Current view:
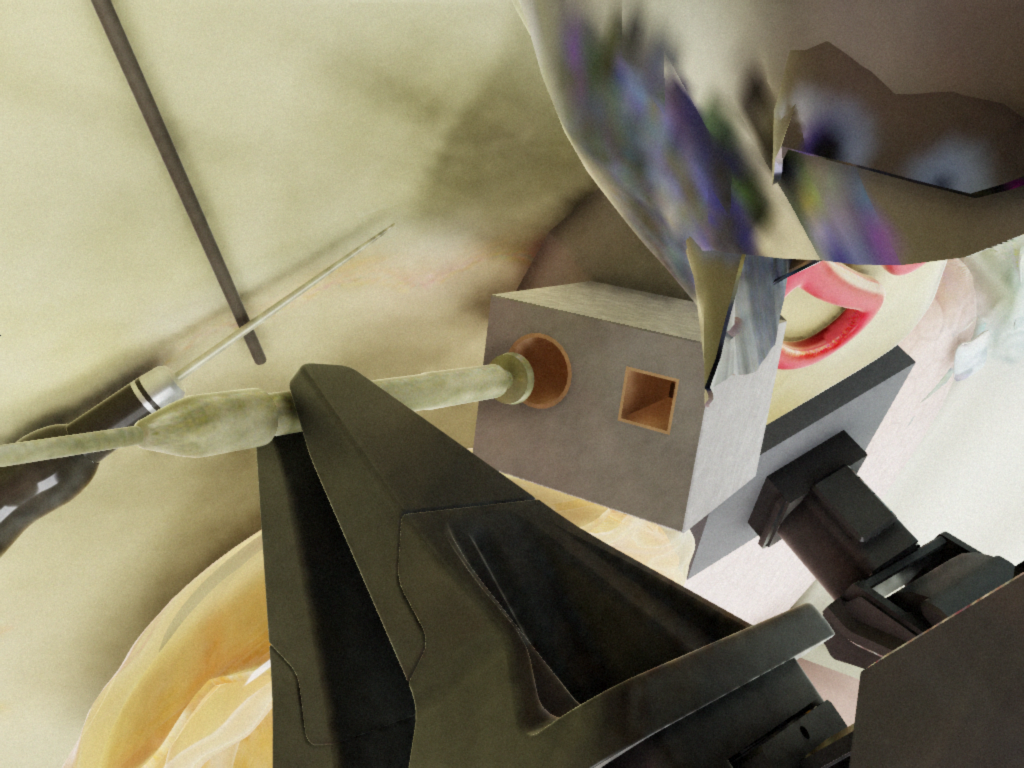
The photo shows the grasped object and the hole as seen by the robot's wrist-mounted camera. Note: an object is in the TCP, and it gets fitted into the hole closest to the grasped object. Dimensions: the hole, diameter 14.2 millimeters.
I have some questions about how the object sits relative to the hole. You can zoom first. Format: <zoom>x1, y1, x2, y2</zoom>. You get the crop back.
<zoom>370, 300, 590, 520</zoom>
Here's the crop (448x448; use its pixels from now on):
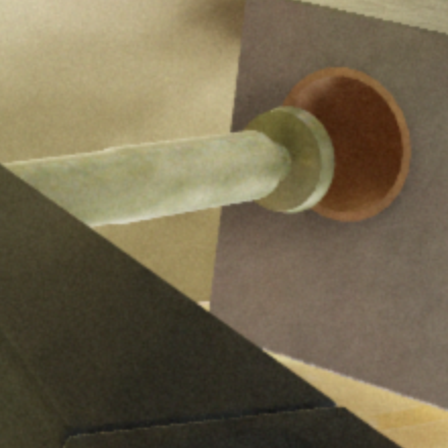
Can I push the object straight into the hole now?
No. Tilt the object's tail end 4° down in the image, pivoting on its leading end. Move the object 2 mm closer to the camera. Then push it straight in.
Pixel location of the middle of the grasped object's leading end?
(298, 157)
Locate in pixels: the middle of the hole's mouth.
(341, 144)
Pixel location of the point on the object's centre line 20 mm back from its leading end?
(184, 175)
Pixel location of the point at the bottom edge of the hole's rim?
(360, 211)
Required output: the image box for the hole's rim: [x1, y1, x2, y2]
[282, 75, 403, 212]
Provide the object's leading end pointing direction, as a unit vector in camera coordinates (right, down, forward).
[0.53, -0.09, 0.84]
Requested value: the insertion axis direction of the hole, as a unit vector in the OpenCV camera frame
[0.52, -0.15, 0.84]
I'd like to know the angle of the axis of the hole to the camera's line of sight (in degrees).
31
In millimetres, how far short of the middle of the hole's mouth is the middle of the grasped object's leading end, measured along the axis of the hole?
5 mm
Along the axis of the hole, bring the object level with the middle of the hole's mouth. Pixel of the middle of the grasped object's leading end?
(324, 150)
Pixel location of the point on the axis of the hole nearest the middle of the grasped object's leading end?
(315, 152)
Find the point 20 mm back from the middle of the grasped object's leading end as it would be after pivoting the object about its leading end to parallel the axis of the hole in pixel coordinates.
(187, 190)
